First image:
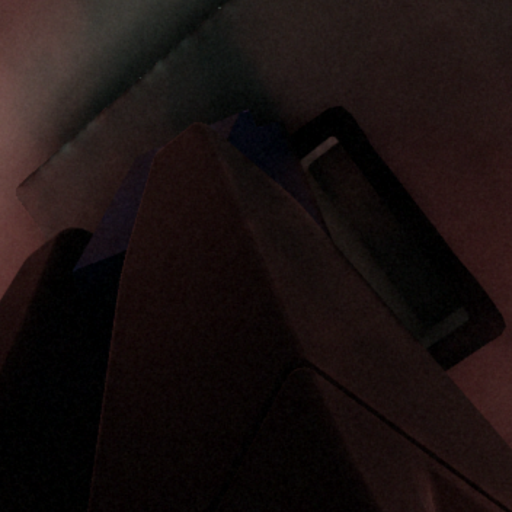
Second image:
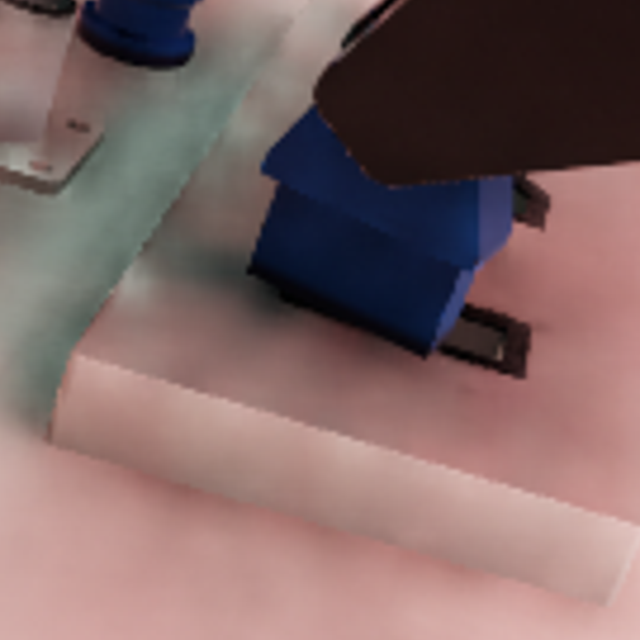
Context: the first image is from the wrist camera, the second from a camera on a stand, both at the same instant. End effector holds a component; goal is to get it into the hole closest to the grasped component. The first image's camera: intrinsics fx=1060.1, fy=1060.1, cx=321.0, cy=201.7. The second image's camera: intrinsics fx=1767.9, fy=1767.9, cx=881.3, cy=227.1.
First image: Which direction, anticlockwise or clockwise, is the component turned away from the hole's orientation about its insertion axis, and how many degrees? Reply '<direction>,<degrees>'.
clockwise,15

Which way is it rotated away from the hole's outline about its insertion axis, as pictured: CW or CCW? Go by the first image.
CW

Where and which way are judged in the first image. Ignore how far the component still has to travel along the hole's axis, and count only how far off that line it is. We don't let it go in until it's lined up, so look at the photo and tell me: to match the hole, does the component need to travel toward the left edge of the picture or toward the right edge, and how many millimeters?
Toward the right edge, 7 mm

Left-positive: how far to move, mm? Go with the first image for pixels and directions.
-7 mm

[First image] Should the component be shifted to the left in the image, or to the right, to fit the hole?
It should be shifted to the right.

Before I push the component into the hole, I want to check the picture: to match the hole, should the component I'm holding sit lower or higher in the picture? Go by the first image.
lower

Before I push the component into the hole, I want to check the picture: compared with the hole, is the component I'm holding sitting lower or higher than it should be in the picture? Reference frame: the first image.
higher

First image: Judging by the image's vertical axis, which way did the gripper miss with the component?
Up
